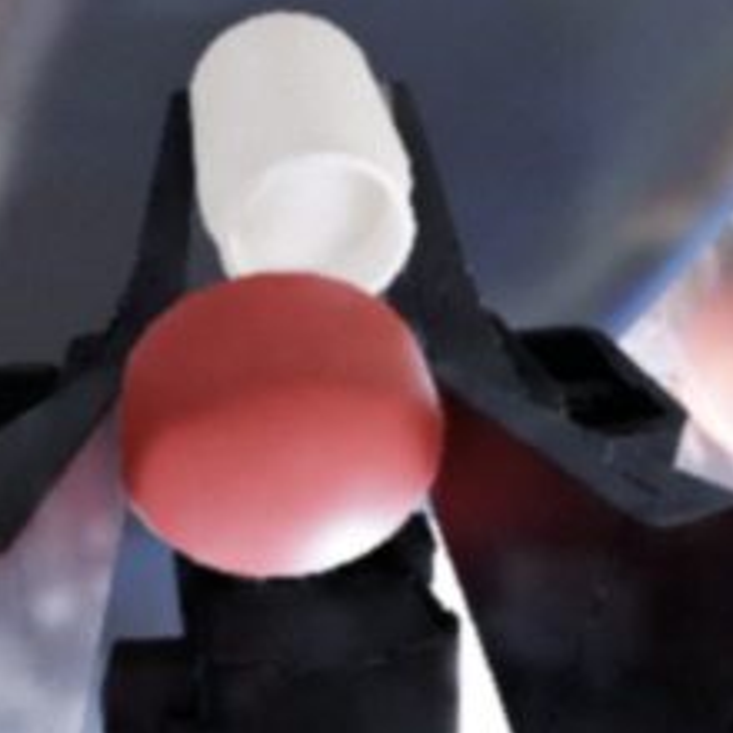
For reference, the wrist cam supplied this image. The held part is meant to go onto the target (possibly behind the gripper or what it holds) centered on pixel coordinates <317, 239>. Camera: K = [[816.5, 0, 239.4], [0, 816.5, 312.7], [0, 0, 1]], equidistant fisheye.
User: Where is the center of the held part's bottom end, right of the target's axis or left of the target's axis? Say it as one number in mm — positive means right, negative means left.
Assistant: -11

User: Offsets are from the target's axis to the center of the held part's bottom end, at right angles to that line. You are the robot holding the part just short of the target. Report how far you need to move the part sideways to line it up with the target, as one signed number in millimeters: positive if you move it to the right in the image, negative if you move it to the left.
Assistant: +11 mm

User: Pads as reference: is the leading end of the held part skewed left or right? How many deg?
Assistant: 1 deg left

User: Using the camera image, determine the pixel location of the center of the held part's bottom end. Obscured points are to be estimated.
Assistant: [274, 401]

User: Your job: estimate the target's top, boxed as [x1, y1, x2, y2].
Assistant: [220, 154, 413, 314]

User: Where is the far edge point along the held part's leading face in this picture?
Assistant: [296, 501]

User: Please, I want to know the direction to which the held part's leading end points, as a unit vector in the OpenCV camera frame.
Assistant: [-0.06, -0.57, 0.82]

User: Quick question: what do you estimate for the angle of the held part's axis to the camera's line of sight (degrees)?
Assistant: 41

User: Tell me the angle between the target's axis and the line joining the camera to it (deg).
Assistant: 36

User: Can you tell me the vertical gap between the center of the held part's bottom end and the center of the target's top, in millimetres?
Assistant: 37

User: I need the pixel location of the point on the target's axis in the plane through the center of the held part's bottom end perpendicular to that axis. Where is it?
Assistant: [354, 394]
